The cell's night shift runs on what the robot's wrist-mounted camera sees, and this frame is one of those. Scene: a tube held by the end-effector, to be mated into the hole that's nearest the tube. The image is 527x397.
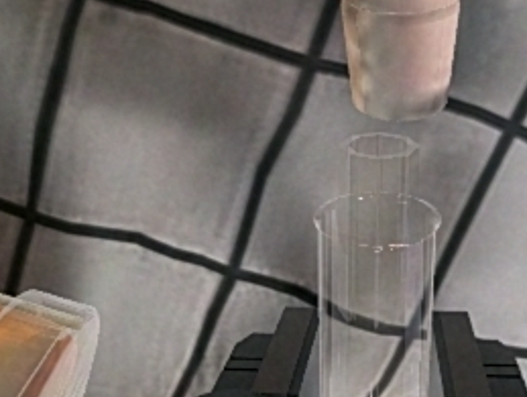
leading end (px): (379, 145)
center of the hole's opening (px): (400, 100)
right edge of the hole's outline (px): (442, 99)
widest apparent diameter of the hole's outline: 85 px
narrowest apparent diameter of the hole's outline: 37 px
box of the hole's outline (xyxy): [357, 82, 442, 119]
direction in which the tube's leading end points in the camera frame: [0.03, -0.96, -0.27]
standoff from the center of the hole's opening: 8 mm
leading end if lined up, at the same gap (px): (399, 145)
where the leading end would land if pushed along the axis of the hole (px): (379, 99)
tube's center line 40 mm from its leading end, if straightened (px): (381, 337)
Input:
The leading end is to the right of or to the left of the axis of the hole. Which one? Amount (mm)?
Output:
left, 3 mm
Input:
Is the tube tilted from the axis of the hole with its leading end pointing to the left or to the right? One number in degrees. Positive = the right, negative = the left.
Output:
2
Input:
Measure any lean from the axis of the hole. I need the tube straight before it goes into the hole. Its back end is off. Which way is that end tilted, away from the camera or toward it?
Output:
Toward the camera.
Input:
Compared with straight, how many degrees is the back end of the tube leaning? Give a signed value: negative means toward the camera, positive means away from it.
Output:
-10°
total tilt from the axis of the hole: 10 deg
